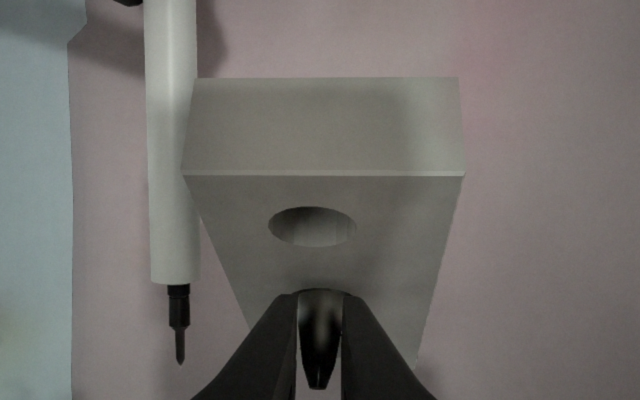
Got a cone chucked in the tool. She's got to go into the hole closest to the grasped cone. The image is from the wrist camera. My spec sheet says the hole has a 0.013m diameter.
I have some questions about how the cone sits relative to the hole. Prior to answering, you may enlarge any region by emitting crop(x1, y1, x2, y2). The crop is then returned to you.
crop(250, 220, 430, 400)
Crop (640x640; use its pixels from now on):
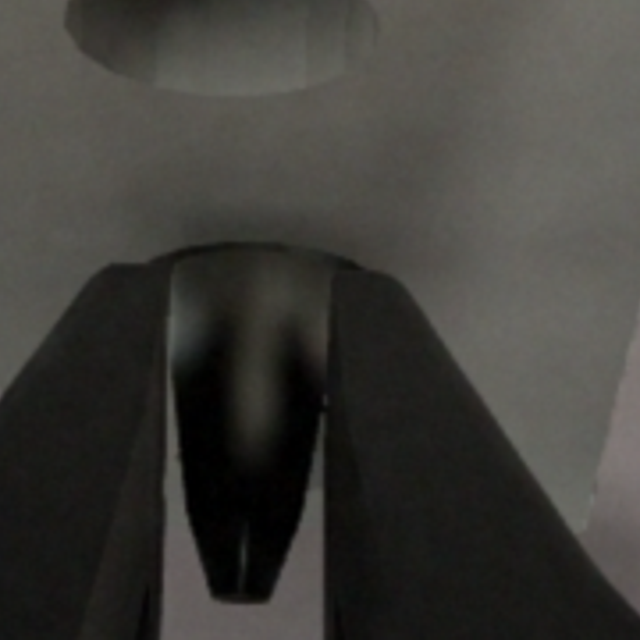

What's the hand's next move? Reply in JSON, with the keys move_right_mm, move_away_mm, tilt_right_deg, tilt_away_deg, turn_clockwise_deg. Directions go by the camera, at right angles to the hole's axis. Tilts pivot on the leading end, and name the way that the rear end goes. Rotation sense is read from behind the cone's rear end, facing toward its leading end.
{"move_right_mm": 0.2, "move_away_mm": 5.2, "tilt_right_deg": 0, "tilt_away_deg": -5, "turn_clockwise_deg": 0}
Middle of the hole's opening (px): (256, 289)
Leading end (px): (253, 267)
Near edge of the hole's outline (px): (258, 241)
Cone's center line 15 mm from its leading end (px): (242, 578)
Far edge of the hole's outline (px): (255, 332)
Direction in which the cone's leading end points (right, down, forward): [0.04, -0.91, 0.41]
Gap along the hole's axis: 0.9 mm
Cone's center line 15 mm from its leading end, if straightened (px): (242, 572)
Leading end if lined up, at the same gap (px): (256, 305)
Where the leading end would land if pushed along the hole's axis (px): (253, 251)
